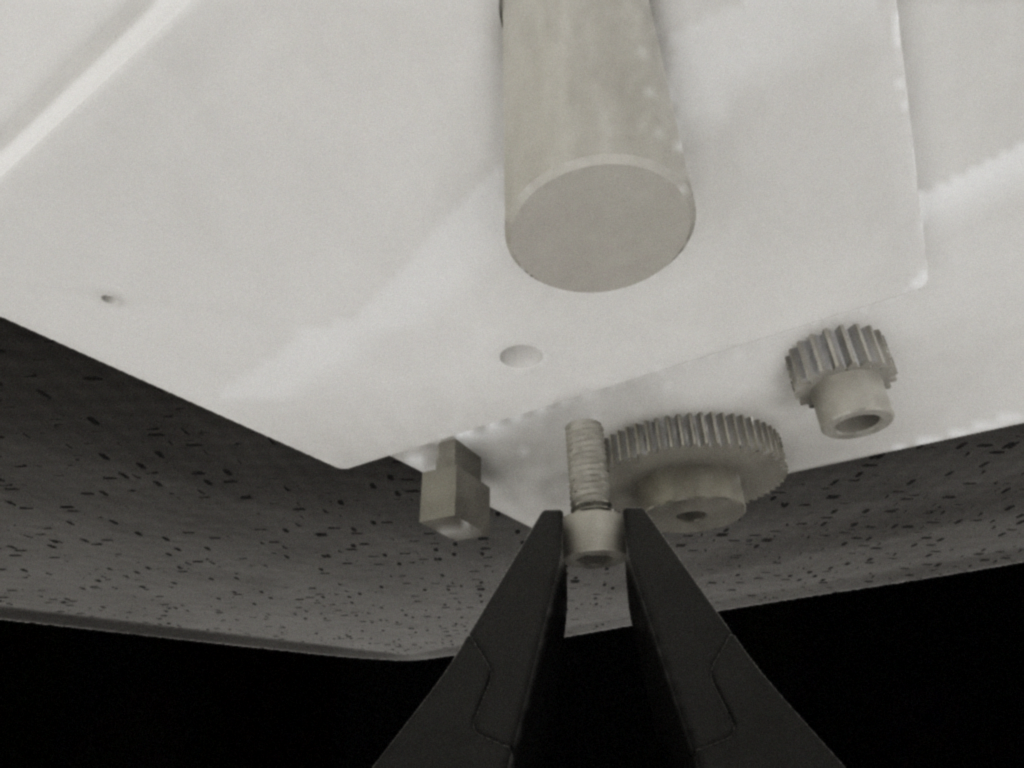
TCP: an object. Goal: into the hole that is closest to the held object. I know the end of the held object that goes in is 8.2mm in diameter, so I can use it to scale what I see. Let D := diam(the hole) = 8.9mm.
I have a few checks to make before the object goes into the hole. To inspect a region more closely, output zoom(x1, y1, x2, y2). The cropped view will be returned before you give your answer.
zoom(400, 260, 710, 570)
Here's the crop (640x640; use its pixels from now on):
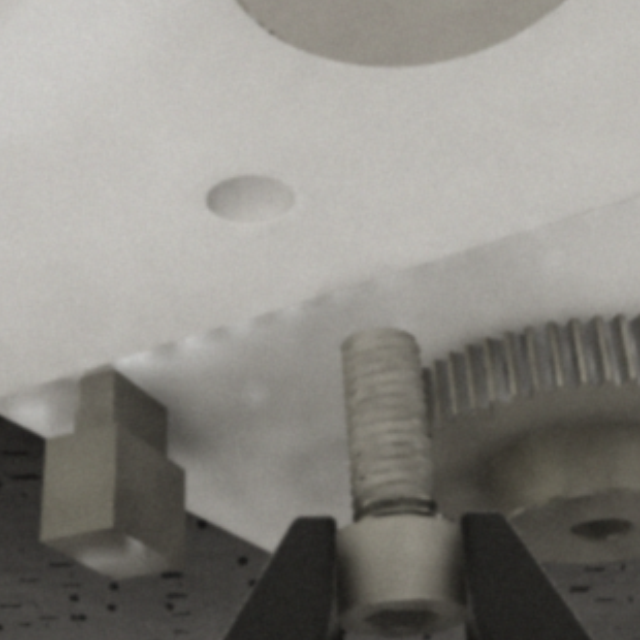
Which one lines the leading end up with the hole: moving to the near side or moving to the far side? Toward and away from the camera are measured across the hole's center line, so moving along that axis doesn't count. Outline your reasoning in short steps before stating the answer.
Leading end at [380, 345], hole at [250, 201]
Gap along the axis ≈ 12.6 mm
Pushed straight in, it lands at [371, 242]
Its miss has a component of 47.3 px to the far side
Scale that way ≈ 5.06 px/mm
Offset = 47.3 / 5.06 = 9.3 mm
=> near side
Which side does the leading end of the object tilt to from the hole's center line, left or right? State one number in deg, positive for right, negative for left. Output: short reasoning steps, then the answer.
Leading end at [380, 345]
20 mm back along its center line: [396, 532]
If it were straight, that would be at [395, 531]
The difference has a component of 1.2 px right
At about 10.5 px/mm, that's 1.2 / 10.5 = 0.1 mm
Its back end leans asin(0.1 / 20) = 0° that way
=> 0
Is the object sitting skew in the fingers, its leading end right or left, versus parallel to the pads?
left
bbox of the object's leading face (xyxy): [340, 327, 419, 362]
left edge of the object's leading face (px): [339, 347]
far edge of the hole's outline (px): [253, 225]
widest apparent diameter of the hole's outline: 87 px
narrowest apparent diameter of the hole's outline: 48 px
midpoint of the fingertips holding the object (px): [410, 532]
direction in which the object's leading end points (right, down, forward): [-0.02, -0.86, 0.51]
